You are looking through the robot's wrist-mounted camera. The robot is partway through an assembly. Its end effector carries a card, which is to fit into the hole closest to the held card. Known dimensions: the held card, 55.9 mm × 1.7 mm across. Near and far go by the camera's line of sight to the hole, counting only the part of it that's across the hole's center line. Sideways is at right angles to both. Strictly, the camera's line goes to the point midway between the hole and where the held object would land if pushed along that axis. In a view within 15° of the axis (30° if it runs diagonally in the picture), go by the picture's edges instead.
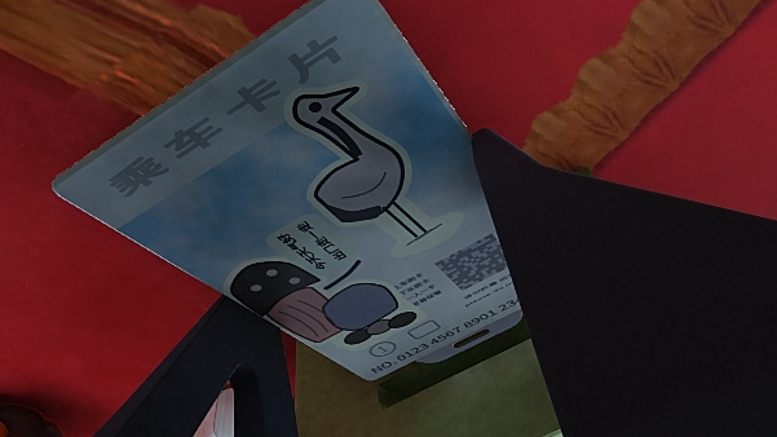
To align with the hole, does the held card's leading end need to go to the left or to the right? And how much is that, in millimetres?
0 mm
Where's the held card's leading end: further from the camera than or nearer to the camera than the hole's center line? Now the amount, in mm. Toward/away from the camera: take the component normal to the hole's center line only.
0 mm
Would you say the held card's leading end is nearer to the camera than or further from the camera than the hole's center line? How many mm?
0 mm
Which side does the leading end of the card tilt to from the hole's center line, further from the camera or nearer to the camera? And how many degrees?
7.9 degrees further
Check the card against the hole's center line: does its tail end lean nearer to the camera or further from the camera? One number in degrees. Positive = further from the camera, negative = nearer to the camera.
-7.9
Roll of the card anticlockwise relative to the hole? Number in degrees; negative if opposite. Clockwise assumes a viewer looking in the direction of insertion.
-0.3
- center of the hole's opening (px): [481, 347]
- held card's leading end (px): [477, 342]
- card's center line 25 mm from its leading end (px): [429, 300]
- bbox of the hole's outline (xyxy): [376, 279, 602, 411]
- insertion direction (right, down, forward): [0.54, 0.65, 0.54]
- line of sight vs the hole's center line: 39.0 degrees
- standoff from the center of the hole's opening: 2 mm
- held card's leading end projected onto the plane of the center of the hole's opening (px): [481, 347]
